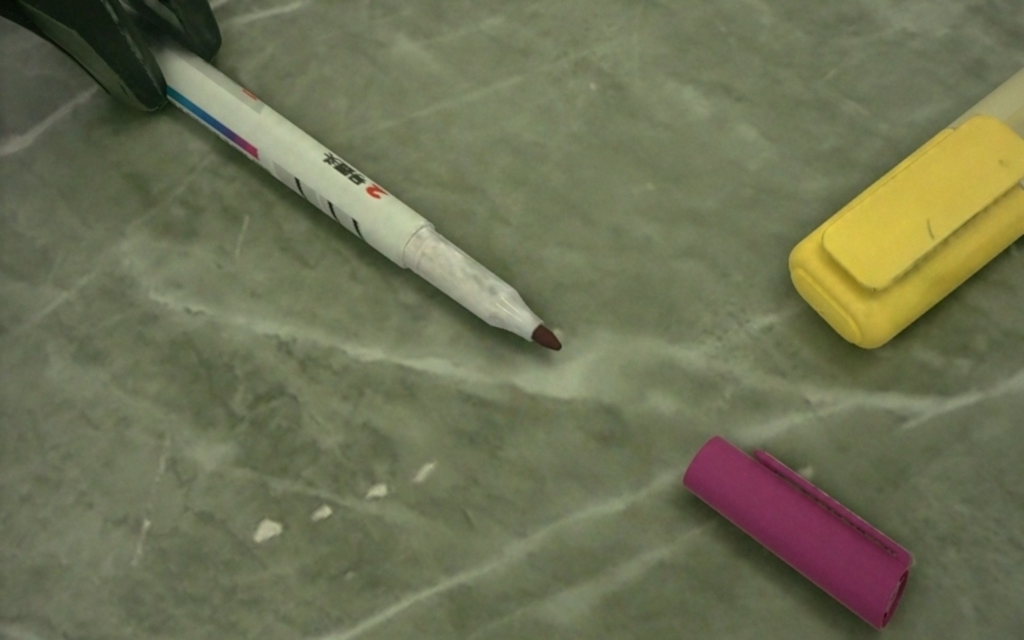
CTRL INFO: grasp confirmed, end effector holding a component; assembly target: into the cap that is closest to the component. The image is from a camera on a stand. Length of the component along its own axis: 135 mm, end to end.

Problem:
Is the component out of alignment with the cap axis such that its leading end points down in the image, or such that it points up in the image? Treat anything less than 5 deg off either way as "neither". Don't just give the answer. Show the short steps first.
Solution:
Leading end at [560, 348]
50 mm back along its center line: [359, 204]
If it were straight, that would be at [359, 205]
The difference has a component of 1.0 px up in the image
At about 5.25 px/mm, that's 1.0 / 5.25 = 0.2 mm
Its tail end leans asin(0.2 / 50) = 0° that way
So: neither
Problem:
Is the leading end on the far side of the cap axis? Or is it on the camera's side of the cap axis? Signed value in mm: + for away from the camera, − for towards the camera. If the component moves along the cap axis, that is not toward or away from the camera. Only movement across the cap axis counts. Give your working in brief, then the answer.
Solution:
Leading end at [560, 348], cap at [701, 460]
Gap along the axis ≈ 33.7 mm
Pushed straight in, it lands at [708, 454]
Its miss has a component of 2.6 px away from the camera
Scale that way ≈ 1.43 px/mm
Offset = 2.6 / 1.43 = 1.8 mm
So: 1.8
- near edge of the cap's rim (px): [695, 456]
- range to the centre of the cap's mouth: 34.2 cm
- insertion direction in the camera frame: [0.76, 0.54, -0.36]
